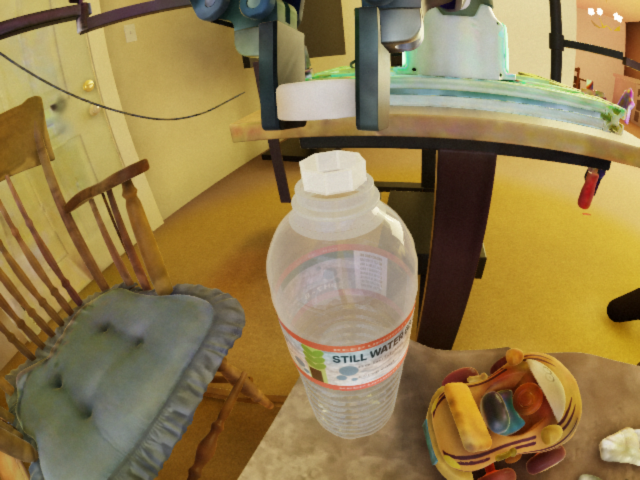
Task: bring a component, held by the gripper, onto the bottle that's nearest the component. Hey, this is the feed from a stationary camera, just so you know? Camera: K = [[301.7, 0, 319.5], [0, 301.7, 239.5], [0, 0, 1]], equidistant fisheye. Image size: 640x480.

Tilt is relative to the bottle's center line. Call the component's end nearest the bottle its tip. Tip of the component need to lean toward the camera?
No

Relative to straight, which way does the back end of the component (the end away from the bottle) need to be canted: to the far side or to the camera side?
Camera side

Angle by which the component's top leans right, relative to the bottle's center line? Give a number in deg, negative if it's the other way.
3

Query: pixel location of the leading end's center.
(321, 114)

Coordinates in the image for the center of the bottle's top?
(331, 161)

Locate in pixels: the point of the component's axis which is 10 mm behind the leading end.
(319, 83)

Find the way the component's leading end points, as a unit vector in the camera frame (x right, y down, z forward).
[0.07, 0.86, 0.51]

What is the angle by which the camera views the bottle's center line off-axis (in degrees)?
70°

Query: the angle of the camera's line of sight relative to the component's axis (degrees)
83°

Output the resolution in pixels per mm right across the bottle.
3.0

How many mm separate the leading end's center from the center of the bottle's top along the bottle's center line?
16.2 mm

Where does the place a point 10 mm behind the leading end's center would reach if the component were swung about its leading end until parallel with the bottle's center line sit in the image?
(318, 84)

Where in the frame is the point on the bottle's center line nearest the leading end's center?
(326, 114)

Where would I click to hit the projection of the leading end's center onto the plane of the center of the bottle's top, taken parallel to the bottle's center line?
(327, 160)
